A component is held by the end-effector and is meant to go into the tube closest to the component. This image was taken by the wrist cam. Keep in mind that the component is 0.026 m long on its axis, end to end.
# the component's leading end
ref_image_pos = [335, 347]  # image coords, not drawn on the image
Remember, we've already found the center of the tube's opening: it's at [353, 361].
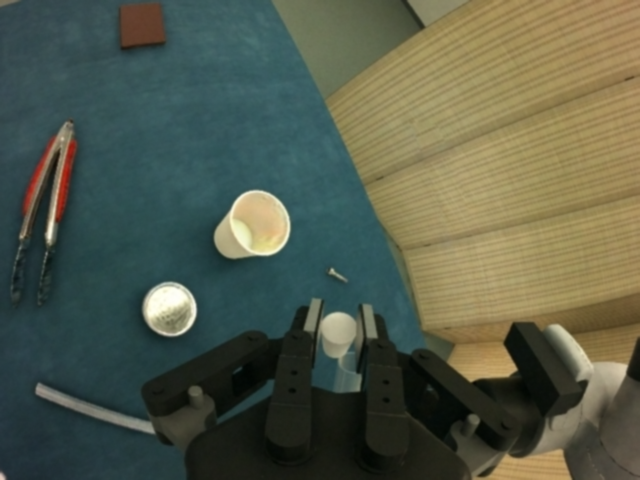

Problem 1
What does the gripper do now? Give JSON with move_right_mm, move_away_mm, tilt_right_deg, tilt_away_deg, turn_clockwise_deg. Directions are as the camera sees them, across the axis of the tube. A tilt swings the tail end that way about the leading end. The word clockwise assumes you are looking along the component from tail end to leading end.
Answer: {"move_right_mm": 13.3, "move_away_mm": 7.3, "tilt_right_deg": -2, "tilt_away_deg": 22, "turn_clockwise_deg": 0}
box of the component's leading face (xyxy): [323, 337, 347, 358]
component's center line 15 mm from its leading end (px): [337, 336]
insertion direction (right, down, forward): [-0.08, 0.93, 0.37]
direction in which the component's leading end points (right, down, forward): [-0.05, 0.72, 0.69]
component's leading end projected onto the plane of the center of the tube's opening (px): [332, 366]
